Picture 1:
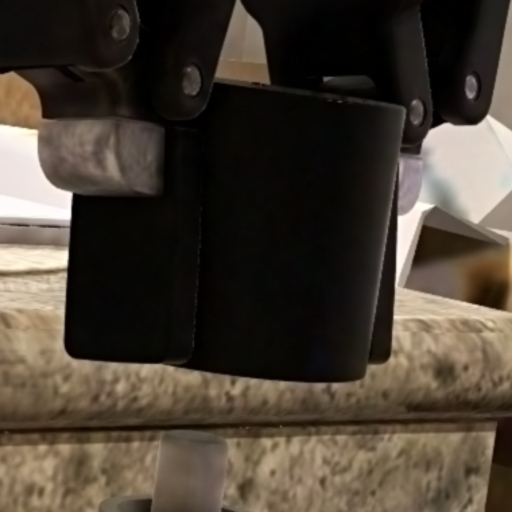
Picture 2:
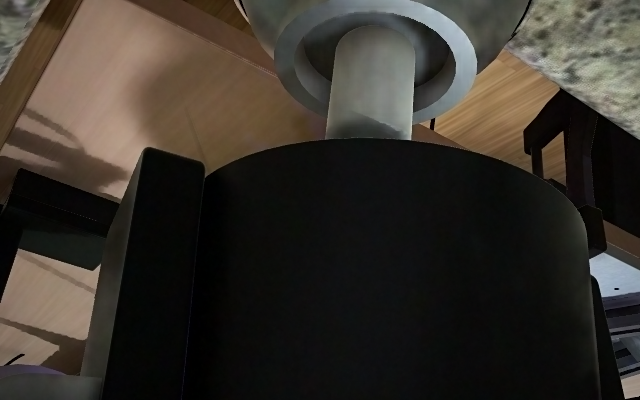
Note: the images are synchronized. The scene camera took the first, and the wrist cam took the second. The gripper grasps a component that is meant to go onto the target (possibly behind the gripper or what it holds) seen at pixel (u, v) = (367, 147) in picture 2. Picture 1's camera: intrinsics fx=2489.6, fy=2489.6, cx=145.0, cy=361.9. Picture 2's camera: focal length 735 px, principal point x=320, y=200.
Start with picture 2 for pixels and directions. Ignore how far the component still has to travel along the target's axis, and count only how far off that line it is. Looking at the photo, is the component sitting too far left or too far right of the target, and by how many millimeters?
Too far right, 2.6 mm

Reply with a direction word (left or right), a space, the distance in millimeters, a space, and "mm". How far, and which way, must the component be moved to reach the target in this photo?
left 2.6 mm

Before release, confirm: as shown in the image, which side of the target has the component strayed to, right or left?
Right

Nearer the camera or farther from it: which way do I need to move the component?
Nearer the camera.

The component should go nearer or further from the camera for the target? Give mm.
Nearer, 1.5 mm.

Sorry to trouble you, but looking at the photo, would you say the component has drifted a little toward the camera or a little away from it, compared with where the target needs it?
away
